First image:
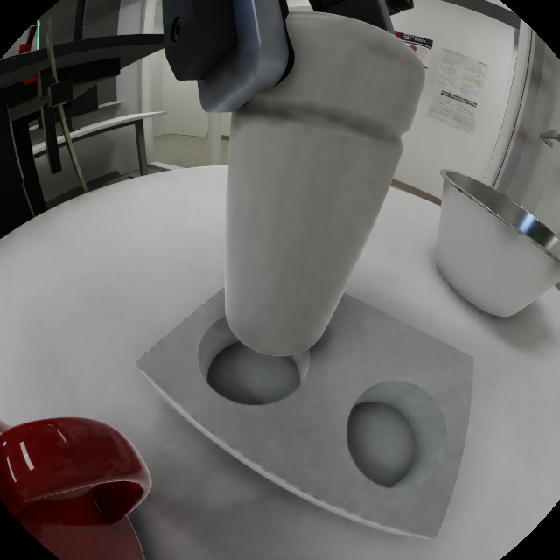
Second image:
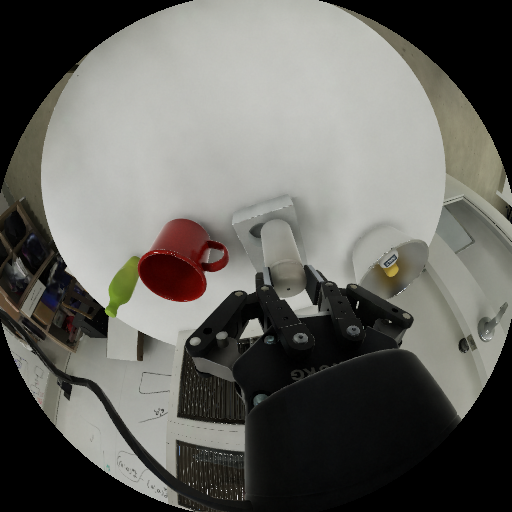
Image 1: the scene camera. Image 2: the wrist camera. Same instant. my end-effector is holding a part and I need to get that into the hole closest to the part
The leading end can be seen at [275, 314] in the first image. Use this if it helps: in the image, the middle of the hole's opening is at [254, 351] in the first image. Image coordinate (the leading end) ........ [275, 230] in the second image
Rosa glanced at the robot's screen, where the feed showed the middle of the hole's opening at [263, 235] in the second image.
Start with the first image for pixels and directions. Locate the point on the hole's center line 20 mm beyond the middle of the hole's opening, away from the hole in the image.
[254, 313]
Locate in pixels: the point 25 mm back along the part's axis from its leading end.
[287, 263]
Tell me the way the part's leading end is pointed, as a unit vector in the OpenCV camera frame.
[-0.15, 0.71, 0.69]
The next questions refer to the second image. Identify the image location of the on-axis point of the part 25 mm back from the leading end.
[278, 244]
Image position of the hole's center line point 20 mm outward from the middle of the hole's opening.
[264, 245]
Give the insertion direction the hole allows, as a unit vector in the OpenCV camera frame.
[-0.04, -0.66, 0.75]
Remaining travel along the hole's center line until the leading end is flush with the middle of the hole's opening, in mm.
1.7 mm
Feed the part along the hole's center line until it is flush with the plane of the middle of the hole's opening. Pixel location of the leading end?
[275, 230]
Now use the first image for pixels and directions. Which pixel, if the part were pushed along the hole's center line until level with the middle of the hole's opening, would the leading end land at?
[275, 317]
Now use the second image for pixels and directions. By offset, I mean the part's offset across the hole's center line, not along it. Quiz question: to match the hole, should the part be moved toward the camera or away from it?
Away from it
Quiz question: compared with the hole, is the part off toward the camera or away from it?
Toward it
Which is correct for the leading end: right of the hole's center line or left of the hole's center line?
right
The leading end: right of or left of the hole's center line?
right
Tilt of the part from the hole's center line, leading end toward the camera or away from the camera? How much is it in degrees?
4° toward
